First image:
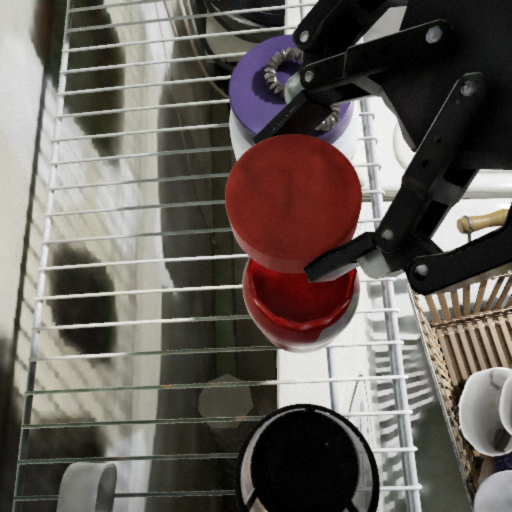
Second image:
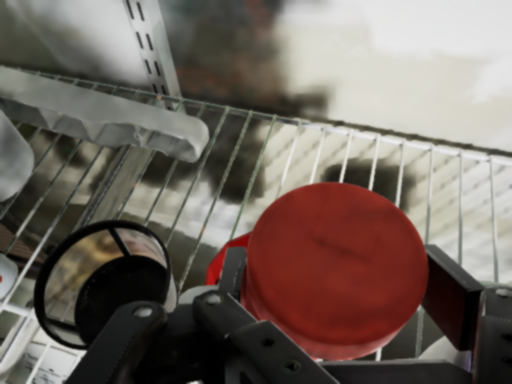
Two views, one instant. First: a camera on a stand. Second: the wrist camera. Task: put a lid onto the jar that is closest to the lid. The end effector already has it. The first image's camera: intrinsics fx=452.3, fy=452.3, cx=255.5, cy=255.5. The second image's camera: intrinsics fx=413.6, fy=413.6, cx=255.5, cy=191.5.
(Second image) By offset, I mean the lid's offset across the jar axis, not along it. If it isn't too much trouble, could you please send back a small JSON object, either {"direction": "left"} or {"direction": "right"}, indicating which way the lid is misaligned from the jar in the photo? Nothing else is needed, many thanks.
{"direction": "right"}

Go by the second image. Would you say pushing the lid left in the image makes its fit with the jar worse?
No
